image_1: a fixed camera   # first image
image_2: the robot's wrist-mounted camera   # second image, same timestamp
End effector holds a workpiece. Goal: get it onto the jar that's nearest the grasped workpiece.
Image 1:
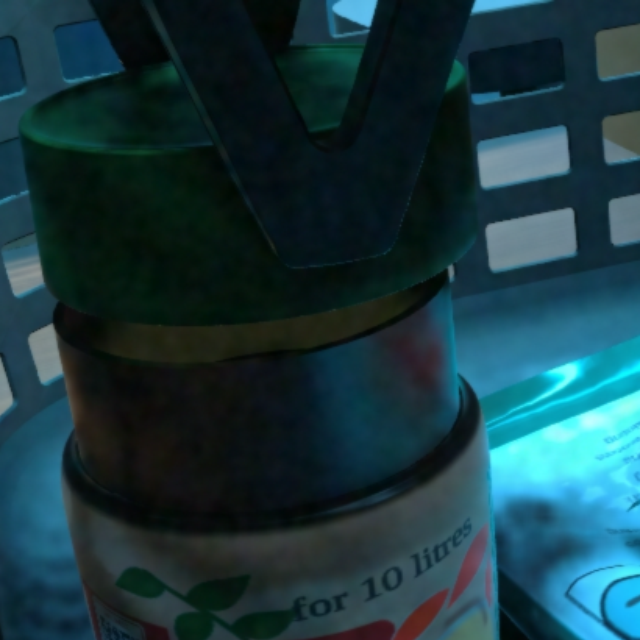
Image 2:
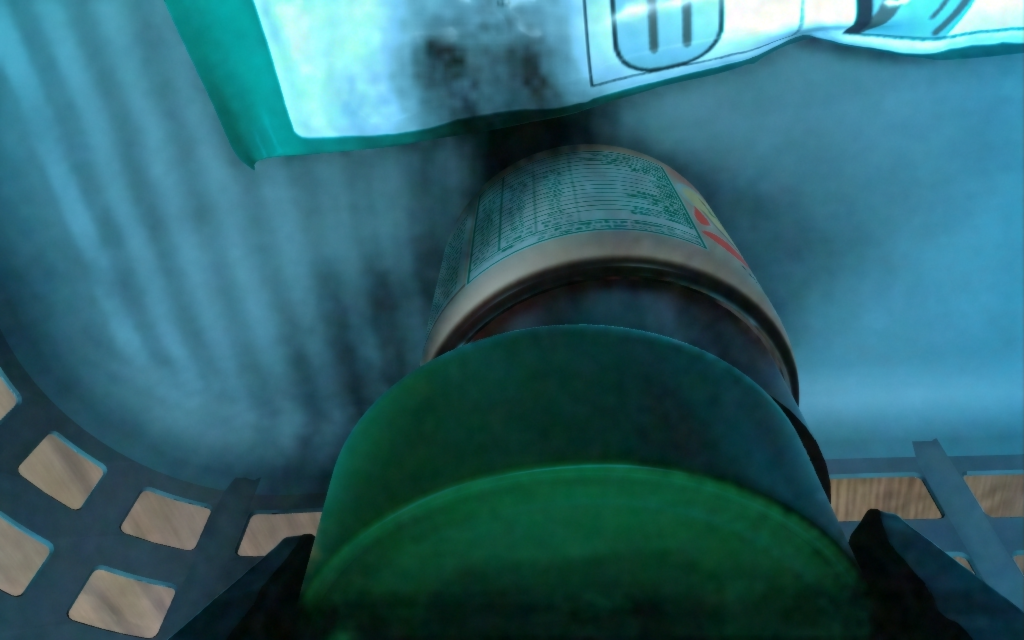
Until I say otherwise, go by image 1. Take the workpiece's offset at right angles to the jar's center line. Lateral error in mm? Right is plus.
2 mm
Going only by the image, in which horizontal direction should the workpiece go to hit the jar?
Leftward
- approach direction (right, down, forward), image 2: [0.00, -0.52, 0.85]
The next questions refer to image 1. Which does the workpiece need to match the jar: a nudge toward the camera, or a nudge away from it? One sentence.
It needs a nudge toward the camera.
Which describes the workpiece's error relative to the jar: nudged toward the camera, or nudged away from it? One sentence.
It's nudged away from the camera.
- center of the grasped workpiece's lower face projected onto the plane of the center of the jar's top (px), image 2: (567, 511)
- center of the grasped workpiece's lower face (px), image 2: (568, 528)
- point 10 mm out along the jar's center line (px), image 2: (634, 583)
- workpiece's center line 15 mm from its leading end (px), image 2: (575, 619)
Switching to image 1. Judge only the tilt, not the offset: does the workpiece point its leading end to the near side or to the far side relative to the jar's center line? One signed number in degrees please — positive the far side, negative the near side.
0
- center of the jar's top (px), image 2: (624, 527)
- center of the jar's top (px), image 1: (249, 284)
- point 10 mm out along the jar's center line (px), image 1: (240, 220)
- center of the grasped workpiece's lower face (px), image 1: (260, 243)
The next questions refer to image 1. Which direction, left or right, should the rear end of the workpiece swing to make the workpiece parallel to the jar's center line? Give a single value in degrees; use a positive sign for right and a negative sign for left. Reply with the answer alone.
-1
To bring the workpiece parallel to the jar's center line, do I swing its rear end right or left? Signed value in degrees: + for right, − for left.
-1
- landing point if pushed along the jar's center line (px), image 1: (262, 262)
